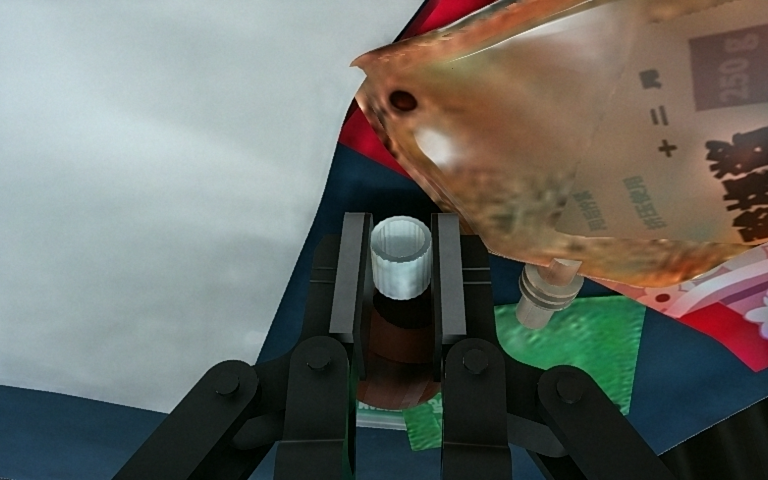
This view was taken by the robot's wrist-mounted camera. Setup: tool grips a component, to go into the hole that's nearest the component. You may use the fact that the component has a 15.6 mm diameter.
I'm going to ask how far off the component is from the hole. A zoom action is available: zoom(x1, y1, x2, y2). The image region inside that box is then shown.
zoom(320, 180, 470, 330)
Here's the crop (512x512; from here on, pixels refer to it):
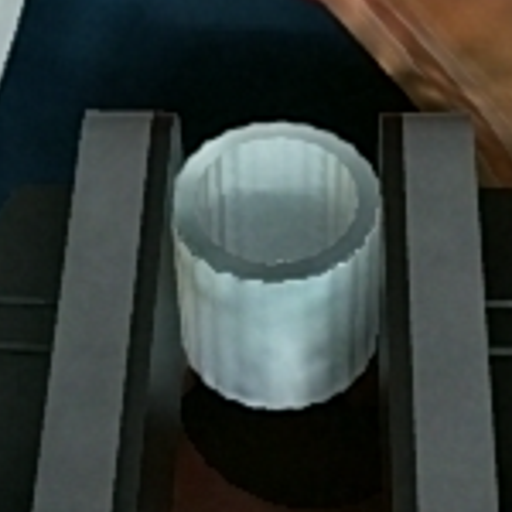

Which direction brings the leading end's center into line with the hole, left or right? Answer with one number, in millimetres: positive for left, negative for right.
-3.3

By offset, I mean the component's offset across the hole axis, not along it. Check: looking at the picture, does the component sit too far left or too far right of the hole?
Too far left

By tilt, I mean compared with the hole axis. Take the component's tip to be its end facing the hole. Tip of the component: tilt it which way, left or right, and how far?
12° to the left

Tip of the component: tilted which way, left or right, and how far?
12° to the right

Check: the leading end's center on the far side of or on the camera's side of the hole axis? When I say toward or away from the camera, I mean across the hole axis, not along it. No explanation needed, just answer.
Far side

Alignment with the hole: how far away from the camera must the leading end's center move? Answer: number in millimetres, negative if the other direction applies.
-1.7
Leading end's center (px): x=279, y=332
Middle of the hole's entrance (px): x=298, y=401
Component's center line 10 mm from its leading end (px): x=277, y=254
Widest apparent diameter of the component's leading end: 198 px
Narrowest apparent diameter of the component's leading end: 159 px
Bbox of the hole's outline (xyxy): [175, 300, 420, 510]
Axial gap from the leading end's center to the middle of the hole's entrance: 5.5 mm
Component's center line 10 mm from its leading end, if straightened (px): x=306, y=256
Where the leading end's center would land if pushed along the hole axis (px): x=266, y=371
